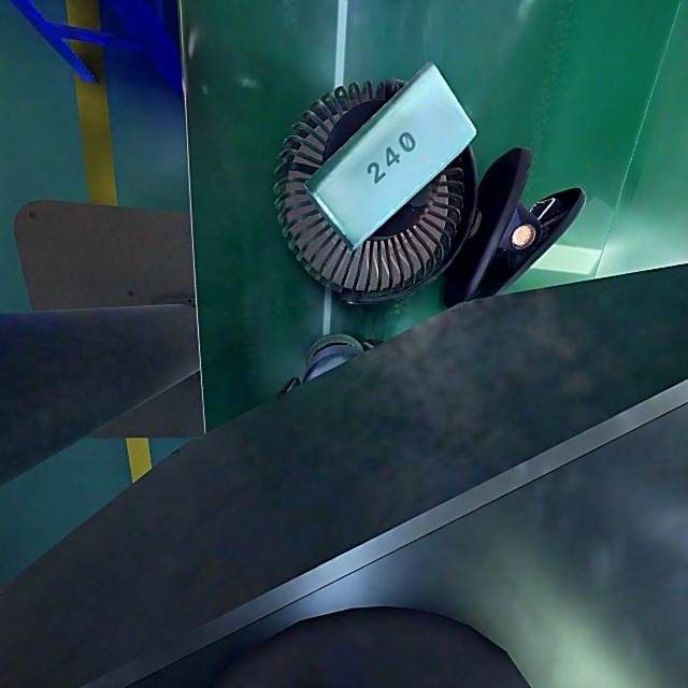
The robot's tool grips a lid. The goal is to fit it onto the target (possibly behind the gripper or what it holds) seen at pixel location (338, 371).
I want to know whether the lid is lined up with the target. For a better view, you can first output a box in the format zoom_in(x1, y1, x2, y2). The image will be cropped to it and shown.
zoom_in(260, 310, 390, 440)
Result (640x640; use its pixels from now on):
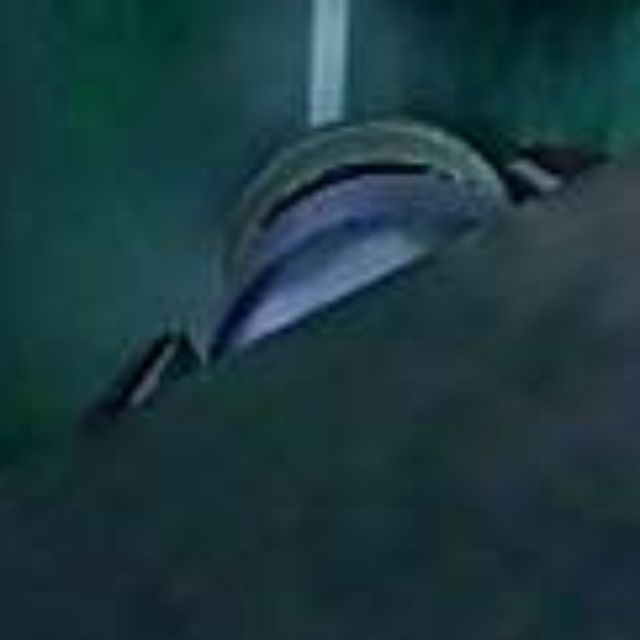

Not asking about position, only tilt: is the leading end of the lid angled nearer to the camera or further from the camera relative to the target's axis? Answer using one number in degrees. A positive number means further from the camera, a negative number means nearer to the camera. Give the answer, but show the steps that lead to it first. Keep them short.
Leading end at (397, 349)
10 mm back along its center line: (404, 376)
If it were straight, that would be at (402, 373)
The difference has a component of 3.3 px further from the camera
At about 5.83 px/mm, that's 3.3 / 5.83 = 0.6 mm
Its back end leans asin(0.6 / 10) = 3° that way, so its leading end points nearer to the camera
Final answer: -3

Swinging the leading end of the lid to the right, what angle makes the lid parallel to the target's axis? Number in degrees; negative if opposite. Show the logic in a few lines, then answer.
Leading end at (397, 349)
10 mm back along its center line: (404, 376)
If it were straight, that would be at (402, 373)
The difference has a component of 1.4 px to the right
At about 6.28 px/mm, that's 1.4 / 6.28 = 0.2 mm
Its back end leans asin(0.2 / 10) = 1° that way, so its leading end points to the left
Final answer: 1

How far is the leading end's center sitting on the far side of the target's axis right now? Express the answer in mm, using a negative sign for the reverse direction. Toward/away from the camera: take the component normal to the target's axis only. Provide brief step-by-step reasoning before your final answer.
Leading end at (397, 349), target at (384, 306)
Gap along the axis ≈ 18.0 mm
Pushed straight on, it lands at (389, 312)
Its miss has a component of 6.5 px further from the camera
Scale that way ≈ 5.1 px/mm
Offset = 6.5 / 5.1 = 1.3 mm
Final answer: 1.3

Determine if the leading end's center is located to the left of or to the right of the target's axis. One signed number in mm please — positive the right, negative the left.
0.6

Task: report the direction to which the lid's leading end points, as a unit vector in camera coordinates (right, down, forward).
[-0.13, -0.26, 0.96]

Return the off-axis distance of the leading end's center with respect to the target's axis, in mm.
1.4 mm
